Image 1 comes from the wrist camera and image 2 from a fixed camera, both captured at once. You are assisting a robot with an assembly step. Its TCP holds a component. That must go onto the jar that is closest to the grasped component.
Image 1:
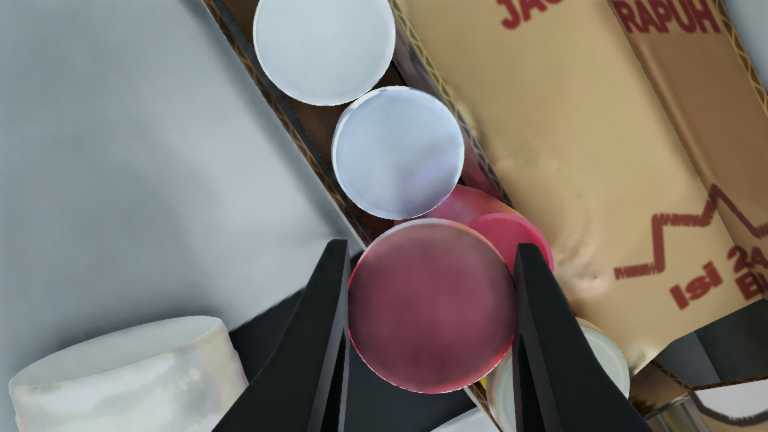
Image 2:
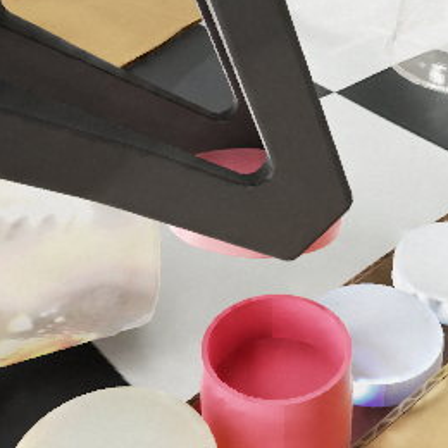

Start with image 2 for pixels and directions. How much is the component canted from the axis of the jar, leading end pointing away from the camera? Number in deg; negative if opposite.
-15
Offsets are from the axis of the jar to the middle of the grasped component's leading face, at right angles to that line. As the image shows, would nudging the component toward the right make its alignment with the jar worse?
No
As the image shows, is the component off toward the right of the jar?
No
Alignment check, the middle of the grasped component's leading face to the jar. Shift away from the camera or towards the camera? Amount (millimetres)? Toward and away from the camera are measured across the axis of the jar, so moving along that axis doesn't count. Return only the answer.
Towards, 16 mm
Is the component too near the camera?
No
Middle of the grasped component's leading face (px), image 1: [431, 300]
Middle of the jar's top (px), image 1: [495, 273]
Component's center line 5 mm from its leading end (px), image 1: [431, 305]
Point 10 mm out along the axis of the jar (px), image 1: [511, 287]
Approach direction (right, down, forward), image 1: [-0.19, -0.20, 0.96]
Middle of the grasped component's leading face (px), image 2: [254, 222]
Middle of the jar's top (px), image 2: [276, 345]
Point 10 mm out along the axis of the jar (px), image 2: [276, 298]
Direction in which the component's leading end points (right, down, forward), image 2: [-0.07, 0.98, 0.21]
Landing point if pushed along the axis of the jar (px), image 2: [255, 280]
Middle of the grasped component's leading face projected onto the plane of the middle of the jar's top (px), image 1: [415, 280]
